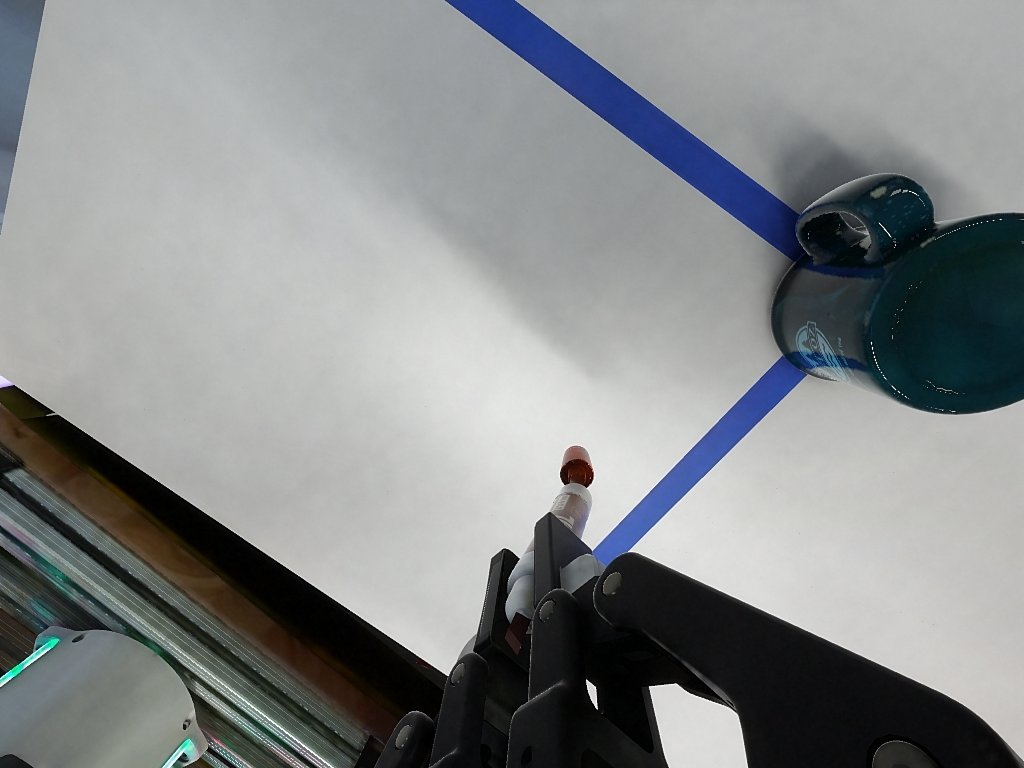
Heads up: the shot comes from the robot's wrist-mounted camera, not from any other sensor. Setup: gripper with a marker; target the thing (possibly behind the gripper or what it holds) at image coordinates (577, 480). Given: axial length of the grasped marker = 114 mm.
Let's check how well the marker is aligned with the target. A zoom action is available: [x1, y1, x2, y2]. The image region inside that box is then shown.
[520, 460, 620, 560]
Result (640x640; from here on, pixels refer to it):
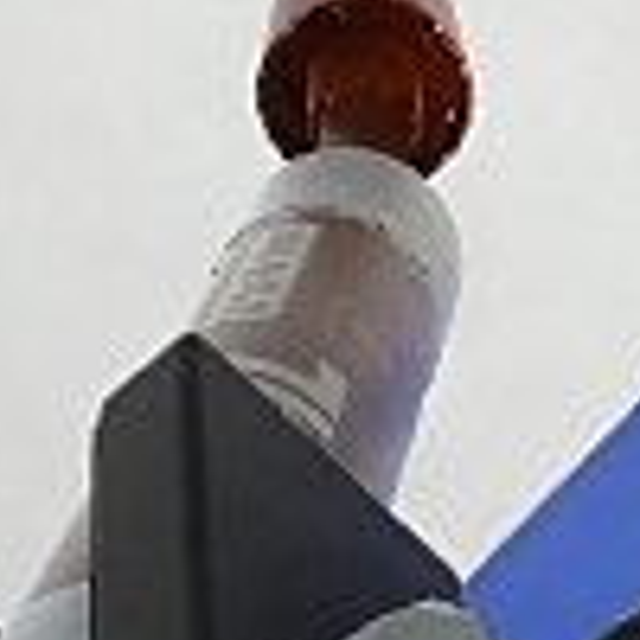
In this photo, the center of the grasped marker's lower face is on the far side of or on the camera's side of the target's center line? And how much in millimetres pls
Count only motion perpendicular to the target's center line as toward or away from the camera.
far side, 8 mm
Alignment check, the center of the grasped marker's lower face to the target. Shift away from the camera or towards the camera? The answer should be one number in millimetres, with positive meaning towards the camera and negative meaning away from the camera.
8
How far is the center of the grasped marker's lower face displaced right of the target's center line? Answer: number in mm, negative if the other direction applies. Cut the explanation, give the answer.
-1
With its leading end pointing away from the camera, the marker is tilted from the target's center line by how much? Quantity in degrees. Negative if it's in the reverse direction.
14
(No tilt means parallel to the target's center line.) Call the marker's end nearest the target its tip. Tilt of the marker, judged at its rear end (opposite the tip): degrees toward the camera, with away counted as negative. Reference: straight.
14°
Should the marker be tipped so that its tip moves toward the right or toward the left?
Its tip should move toward the left.
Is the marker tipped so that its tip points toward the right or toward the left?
Its tip points toward the right.
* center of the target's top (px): [365, 130]
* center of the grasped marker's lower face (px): [352, 254]
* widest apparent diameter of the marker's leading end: 229 px
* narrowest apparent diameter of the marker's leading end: 208 px
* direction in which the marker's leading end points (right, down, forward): [0.29, -0.03, 0.96]
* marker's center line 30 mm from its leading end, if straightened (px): [355, 487]
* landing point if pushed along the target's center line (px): [352, 221]
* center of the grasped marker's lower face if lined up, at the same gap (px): [365, 161]
